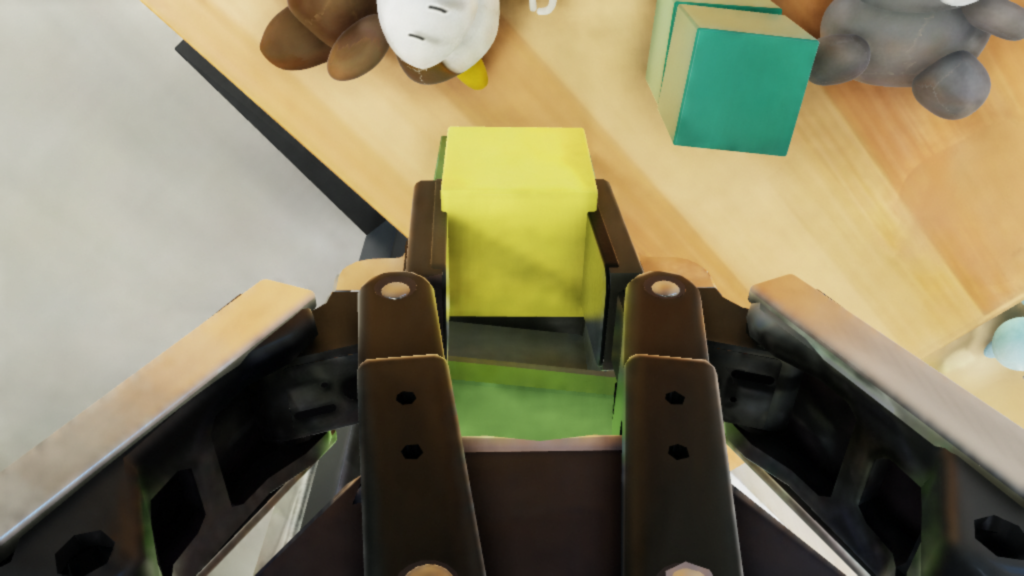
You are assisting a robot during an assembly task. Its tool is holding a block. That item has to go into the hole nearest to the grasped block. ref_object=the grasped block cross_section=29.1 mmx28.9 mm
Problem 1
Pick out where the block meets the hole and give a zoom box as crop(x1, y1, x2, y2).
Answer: crop(290, 80, 600, 390)
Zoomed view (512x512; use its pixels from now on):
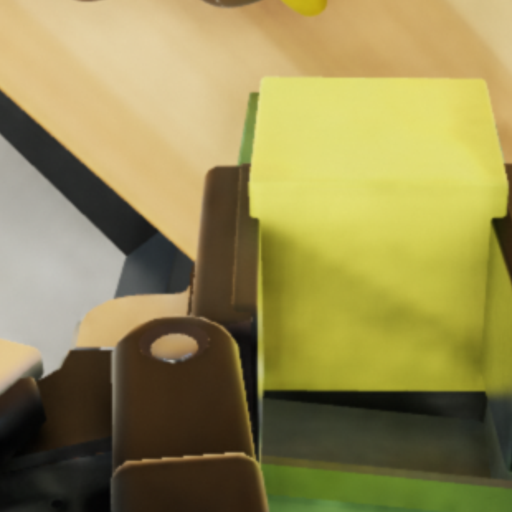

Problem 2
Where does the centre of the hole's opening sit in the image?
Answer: [388, 391]

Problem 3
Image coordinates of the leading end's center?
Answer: [371, 326]

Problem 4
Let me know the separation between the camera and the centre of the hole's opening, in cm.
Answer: 17.8 cm

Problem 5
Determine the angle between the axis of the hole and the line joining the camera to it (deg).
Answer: 56.5°

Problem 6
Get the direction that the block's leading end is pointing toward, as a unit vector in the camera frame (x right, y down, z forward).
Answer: [-0.02, 0.81, 0.58]

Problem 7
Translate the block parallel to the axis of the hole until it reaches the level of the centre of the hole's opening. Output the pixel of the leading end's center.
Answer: [363, 377]

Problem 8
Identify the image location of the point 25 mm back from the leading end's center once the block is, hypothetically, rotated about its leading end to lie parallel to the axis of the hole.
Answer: [398, 154]

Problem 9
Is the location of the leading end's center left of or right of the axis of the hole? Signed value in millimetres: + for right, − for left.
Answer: -3.6

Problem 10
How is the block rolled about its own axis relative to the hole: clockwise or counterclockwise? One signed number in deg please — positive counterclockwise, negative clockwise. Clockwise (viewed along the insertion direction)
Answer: 0.7

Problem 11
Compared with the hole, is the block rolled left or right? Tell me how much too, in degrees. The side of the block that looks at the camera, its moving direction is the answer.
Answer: Right, 0.7°

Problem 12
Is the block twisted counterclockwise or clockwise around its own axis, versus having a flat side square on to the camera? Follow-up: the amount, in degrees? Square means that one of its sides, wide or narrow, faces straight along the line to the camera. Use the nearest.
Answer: Counterclockwise, 1.9°

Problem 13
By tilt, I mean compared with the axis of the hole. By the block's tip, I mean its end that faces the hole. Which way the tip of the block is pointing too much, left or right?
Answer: It points too much to the right.

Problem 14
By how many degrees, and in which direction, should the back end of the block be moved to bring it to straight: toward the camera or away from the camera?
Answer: 4.1°, away from the camera

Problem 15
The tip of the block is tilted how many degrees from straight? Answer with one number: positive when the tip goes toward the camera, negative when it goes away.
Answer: -4.1°

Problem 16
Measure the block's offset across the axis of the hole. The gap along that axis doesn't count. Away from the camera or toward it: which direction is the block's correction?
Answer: Toward the camera.

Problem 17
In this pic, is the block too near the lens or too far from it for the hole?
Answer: Too far
